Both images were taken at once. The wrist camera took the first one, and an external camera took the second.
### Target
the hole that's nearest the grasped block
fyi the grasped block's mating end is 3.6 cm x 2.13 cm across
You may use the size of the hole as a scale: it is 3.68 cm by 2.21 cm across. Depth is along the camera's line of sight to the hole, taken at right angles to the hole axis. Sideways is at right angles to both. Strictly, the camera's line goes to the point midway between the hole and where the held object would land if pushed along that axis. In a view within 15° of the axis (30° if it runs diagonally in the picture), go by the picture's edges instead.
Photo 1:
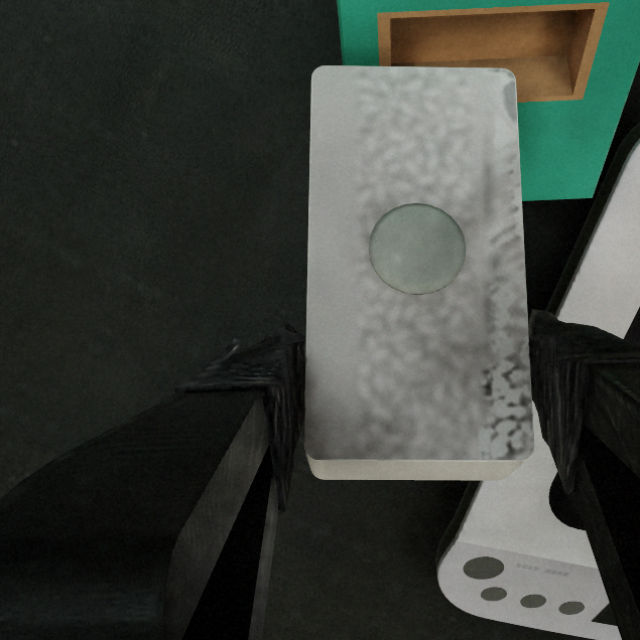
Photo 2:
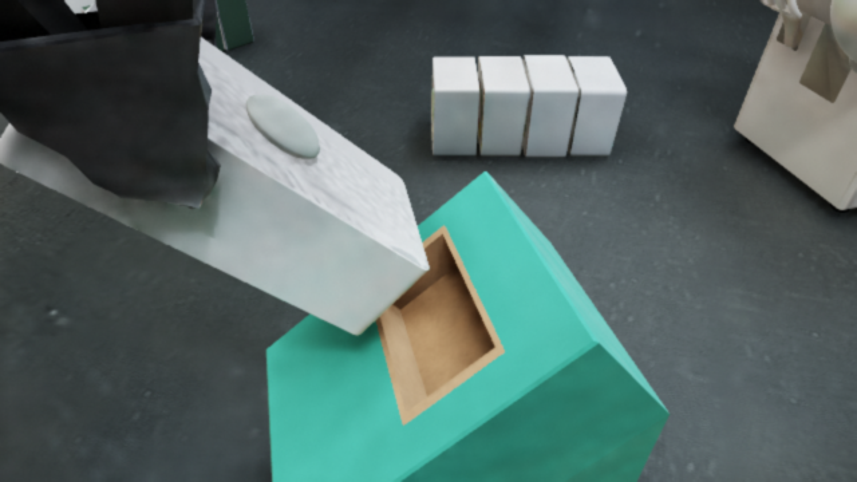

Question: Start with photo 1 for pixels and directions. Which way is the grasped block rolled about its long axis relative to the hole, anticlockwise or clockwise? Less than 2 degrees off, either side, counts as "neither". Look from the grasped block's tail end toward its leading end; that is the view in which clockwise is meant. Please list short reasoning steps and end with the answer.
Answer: Across its leading end, its midline runs from (316, 98) to (504, 102)
Matched to the hole, that would run from (316, 101) to (504, 99)
So it's rolled about 3° clockwise
Final answer: Clockwise
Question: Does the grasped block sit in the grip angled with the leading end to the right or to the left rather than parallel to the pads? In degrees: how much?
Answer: Right, 3 degrees
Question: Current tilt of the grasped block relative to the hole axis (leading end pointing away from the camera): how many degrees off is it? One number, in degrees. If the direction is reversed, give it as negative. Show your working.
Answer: Leading end at (410, 100)
50 mm back along its center line: (412, 355)
If it were straight, that would be at (425, 339)
The difference has a component of 17.8 px further from the camera
At about 2.54 px/mm, that's 17.8 / 2.54 = 7.0 mm
Its tail end leans asin(7.0 / 50) = 8° that way, so its leading end points nearer to the camera
Final answer: -8
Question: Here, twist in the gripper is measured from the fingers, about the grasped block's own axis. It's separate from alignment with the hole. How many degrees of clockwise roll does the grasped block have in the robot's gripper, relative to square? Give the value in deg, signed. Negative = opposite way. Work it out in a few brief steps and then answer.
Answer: Across its leading end, its midline runs from (316, 98) to (504, 102)
Square in the fingers, that would run from (316, 99) to (504, 101)
So it's rolled about 1° clockwise
Final answer: 1
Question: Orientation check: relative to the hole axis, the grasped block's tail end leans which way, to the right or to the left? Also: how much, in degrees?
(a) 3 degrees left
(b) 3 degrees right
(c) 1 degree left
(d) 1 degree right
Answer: a
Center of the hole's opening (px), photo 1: (487, 59)
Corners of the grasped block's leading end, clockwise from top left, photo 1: (313, 63), (514, 67), (495, 132), (318, 129)
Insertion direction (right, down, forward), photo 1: [-0.04, -0.92, 0.39]
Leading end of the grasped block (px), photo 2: (384, 253)
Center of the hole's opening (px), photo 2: (425, 314)
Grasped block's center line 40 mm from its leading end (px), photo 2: (225, 157)
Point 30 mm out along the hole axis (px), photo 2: (327, 239)
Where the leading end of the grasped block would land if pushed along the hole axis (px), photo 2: (408, 272)
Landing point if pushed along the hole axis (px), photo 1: (408, 65)
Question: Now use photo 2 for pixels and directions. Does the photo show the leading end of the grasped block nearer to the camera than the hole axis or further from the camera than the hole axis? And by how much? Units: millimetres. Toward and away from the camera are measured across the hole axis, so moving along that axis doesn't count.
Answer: Further, 14.3 mm
